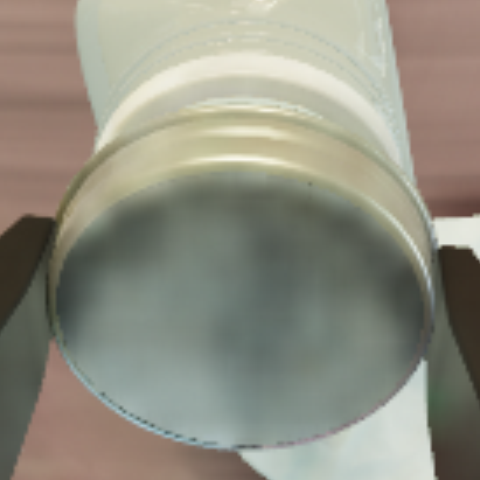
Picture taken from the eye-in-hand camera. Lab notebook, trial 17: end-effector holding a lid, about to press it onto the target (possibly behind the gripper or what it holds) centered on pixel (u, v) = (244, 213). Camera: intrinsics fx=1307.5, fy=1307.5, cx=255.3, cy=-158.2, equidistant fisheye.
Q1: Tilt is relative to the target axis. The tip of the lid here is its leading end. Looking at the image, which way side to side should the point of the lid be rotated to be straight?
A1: Left
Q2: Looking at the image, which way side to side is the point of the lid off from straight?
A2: Right
